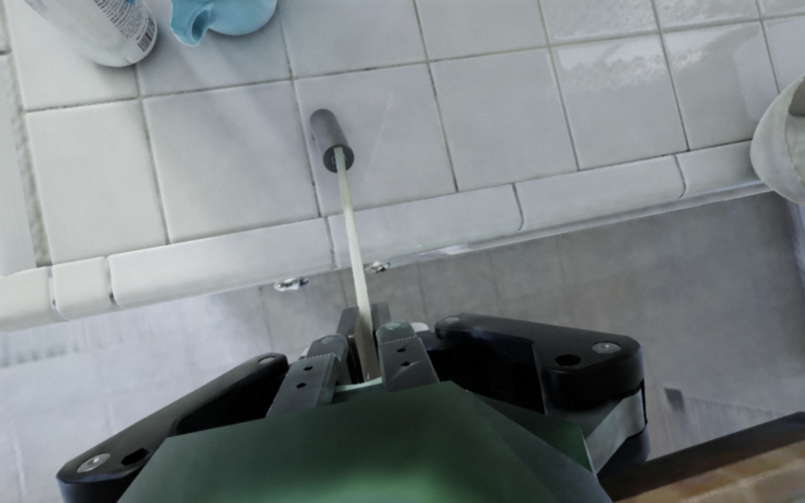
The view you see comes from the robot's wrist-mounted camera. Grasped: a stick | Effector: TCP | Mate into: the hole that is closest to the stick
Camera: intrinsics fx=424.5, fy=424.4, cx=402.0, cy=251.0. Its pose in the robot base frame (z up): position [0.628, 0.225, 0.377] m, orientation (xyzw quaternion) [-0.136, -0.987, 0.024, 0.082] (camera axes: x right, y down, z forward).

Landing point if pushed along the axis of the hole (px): (336, 145)

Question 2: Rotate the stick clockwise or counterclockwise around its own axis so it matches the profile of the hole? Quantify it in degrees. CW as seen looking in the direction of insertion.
Unclear from this view: probably between 23.0° clockwise and 10.0° counterclockwise. I'd look again from closer, or from another side.

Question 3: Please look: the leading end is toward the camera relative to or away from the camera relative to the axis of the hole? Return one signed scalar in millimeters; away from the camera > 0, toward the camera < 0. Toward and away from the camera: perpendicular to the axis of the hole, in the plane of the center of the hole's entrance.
-9.0

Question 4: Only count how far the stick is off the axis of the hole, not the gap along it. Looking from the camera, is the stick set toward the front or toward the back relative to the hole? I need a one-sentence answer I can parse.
It is set toward the front.
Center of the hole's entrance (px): (338, 159)

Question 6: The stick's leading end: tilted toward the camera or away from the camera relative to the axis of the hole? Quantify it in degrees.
5.9° toward

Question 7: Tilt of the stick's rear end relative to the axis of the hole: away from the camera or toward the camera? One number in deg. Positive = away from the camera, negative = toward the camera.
5.9

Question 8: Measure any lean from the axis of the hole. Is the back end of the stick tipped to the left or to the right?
left
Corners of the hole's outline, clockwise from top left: (331, 158), (343, 154), (345, 159), (333, 163)
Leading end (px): (338, 148)

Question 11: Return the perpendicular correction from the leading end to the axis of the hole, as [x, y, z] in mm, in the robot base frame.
[0.6, 6.7, -6.3]

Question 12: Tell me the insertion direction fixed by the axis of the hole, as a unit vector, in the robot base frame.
[0.00, -0.68, -0.73]
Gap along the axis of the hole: 4.5 mm
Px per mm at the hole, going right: 1.6

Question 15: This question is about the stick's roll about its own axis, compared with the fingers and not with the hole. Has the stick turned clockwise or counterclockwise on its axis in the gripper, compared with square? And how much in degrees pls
Unclear from this view: somewhere between 16.0° clockwise and 17.0° counterclockwise. A closer look or another angle would help.
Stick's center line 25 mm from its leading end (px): (342, 173)
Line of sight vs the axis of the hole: 27.8°
